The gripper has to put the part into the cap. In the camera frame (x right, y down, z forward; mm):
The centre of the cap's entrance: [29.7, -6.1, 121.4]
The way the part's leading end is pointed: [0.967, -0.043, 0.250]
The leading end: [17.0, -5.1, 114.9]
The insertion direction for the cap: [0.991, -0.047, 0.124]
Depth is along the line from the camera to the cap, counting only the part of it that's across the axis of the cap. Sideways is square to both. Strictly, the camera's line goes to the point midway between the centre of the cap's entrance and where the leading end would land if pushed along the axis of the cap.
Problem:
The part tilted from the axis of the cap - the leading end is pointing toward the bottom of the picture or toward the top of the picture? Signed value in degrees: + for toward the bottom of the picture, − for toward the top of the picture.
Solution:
0
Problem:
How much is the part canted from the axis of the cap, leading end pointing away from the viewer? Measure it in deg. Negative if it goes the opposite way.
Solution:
7
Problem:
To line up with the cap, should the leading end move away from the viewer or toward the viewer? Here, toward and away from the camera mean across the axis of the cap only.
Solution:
away
